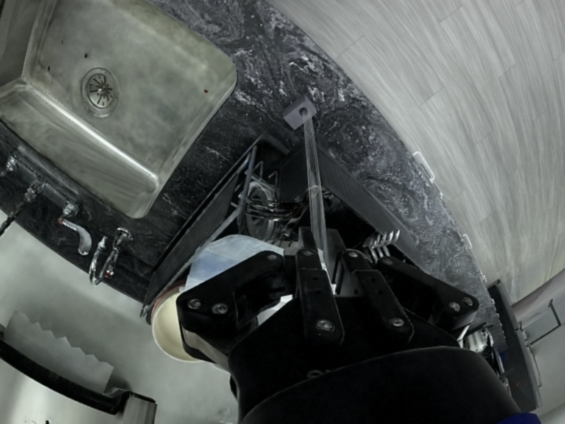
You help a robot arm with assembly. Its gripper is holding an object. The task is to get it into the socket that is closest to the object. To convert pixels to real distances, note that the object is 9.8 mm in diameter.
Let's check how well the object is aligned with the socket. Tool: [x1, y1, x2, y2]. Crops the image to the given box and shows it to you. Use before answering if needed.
[260, 60, 360, 160]
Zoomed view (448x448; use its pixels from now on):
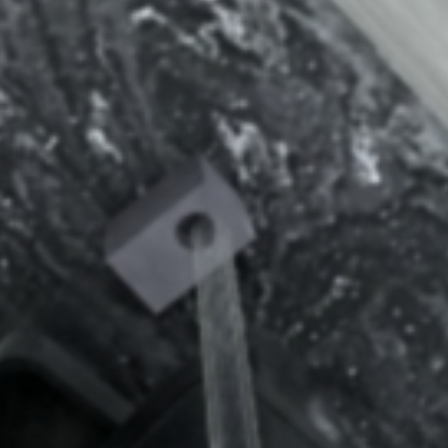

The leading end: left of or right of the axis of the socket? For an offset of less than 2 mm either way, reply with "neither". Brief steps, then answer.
Leading end at [210, 232], socket at [195, 231]
Gap along the axis ≈ 2.5 mm
Pushed straight in, it lands at [209, 229]
Its miss has a component of 14.2 px right
Scale that way ≈ 3.63 px/mm
Offset = 14.2 / 3.63 = 3.9 mm
=> right

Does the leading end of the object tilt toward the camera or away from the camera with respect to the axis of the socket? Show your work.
Leading end at [210, 232]
50 mm back along its center line: [221, 323]
If it were straight, that would be at [223, 302]
The difference has a component of 21.7 px away from the camera
At about 3.86 px/mm, that's 21.7 / 3.86 = 5.6 mm
Its back end leans asin(5.6 / 50) = 6° that way, so its leading end points toward the camera
=> toward

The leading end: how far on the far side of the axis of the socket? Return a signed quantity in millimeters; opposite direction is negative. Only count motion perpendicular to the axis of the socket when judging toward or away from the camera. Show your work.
Leading end at [210, 232], socket at [195, 231]
Gap along the axis ≈ 2.5 mm
Pushed straight in, it lands at [209, 229]
Its miss has a component of 0.2 px toward the camera
Scale that way ≈ 3.38 px/mm
Offset = 0.2 / 3.38 = 0.1 mm
=> -0.1

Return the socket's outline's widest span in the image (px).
41 px

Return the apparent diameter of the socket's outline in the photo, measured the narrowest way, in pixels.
38 px

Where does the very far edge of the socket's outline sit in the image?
[199, 250]

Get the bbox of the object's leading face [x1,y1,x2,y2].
[192, 216, 228, 248]

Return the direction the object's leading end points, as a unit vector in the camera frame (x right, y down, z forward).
[0.03, -0.75, 0.66]

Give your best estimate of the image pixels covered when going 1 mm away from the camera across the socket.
3.4

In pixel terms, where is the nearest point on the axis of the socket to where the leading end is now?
[196, 234]
